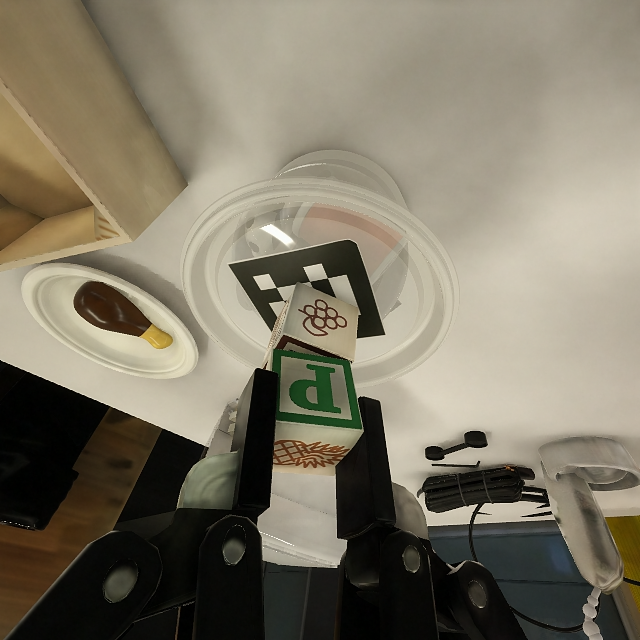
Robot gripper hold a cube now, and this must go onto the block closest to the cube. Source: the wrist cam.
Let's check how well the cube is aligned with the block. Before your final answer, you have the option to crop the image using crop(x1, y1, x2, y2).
crop(200, 310, 430, 540)
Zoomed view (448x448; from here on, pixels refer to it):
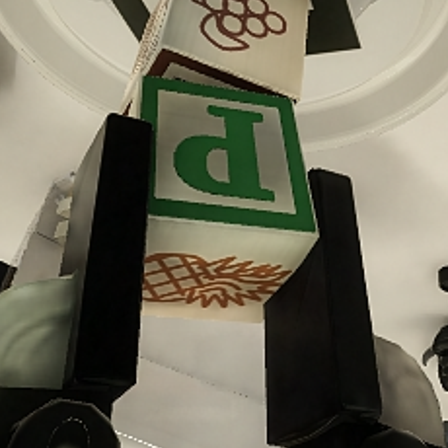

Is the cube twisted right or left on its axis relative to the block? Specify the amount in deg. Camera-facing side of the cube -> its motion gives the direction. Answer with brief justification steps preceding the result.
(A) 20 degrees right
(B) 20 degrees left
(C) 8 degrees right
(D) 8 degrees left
Across its leading end, its midline runs from (124, 125) to (269, 145)
Matched to the block, that would run from (127, 118) to (265, 151)
So it's rolled about 8° left
Answer: D

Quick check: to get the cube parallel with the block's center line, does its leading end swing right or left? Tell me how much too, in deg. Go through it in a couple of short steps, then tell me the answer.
Leading end at (199, 135)
20 mm back along its center line: (201, 225)
If it were straight, that would be at (178, 232)
The difference has a component of 20.9 px right
At about 5.73 px/mm, that's 20.9 / 5.73 = 3.6 mm
Its rear end leans asin(3.6 / 20) = 10° that way, so its leading end points left
Answer: Right, 10 degrees

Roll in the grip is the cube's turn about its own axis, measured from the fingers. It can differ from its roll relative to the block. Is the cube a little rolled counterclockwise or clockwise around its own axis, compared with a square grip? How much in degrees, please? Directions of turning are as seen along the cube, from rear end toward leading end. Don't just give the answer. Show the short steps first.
Across its leading end, its midline runs from (124, 125) to (269, 145)
Square in the fingers, that would run from (127, 117) to (265, 152)
So it's rolled about 9° counterclockwise
Answer: Counterclockwise, 9 degrees

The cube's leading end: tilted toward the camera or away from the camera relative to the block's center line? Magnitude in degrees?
Away, 10 degrees

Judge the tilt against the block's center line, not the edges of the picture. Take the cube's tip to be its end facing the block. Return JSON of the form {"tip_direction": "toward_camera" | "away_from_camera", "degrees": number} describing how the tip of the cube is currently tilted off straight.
{"tip_direction": "away_from_camera", "degrees": 10}

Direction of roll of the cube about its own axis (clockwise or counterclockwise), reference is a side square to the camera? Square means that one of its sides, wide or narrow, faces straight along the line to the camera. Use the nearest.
Clockwise

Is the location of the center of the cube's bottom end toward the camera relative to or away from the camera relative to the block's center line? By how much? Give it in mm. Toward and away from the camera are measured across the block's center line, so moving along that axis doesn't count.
Away, 0.3 mm

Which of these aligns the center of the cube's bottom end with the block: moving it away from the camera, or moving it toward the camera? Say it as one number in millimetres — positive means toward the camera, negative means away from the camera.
0.3

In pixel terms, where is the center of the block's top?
(203, 111)

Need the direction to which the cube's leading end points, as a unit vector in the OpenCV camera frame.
[-0.07, -0.63, 0.77]

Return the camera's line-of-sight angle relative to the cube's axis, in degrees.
50 degrees

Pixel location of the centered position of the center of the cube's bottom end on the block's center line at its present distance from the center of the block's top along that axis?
(198, 134)

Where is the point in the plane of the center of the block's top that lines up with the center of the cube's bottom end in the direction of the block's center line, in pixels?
(203, 112)
